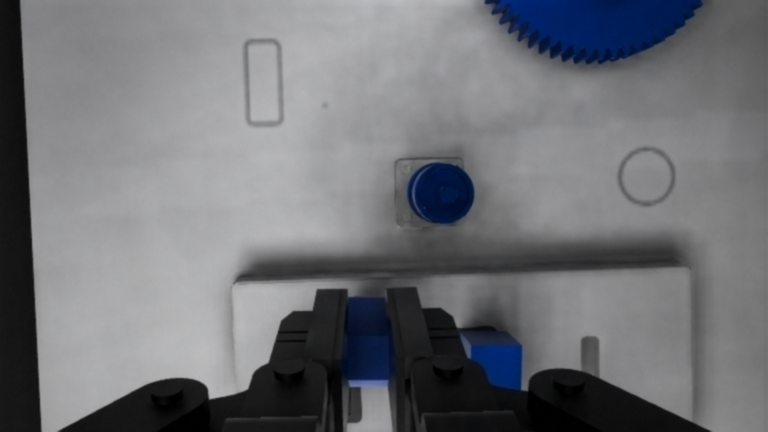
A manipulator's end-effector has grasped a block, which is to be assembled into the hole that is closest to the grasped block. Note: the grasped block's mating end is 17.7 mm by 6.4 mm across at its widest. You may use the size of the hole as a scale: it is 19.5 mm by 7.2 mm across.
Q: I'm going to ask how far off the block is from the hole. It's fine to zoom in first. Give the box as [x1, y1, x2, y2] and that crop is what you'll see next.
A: [240, 142, 530, 432]
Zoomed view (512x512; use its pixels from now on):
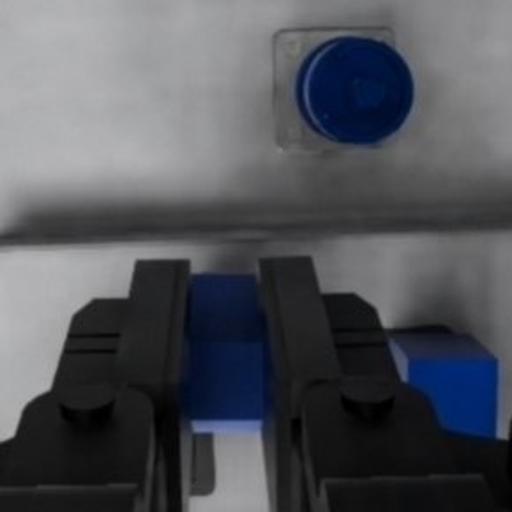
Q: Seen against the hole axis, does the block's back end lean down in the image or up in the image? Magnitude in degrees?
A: 0 degrees
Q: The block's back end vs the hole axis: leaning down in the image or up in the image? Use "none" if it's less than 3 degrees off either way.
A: none
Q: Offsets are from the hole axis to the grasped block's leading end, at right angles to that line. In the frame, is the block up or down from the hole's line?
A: It's up from the line in the frame.
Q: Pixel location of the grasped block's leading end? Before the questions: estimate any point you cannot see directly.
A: (224, 335)
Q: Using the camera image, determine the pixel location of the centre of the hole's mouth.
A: (168, 415)
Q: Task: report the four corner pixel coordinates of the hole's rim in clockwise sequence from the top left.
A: (141, 347), (192, 345), (196, 482), (145, 484)
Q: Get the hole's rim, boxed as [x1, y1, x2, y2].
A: [141, 345, 196, 484]
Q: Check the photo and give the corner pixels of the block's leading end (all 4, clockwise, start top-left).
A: (201, 271), (247, 271), (247, 398), (201, 398)
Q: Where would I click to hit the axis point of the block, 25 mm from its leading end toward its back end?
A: (226, 379)
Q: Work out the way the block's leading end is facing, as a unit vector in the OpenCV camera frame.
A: [-0.03, -0.05, 1.00]
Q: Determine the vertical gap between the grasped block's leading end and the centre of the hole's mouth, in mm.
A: 2 mm
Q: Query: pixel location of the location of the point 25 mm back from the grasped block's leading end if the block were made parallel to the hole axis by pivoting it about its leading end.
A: (231, 378)
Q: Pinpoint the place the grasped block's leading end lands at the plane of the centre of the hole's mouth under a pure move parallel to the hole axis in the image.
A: (223, 331)
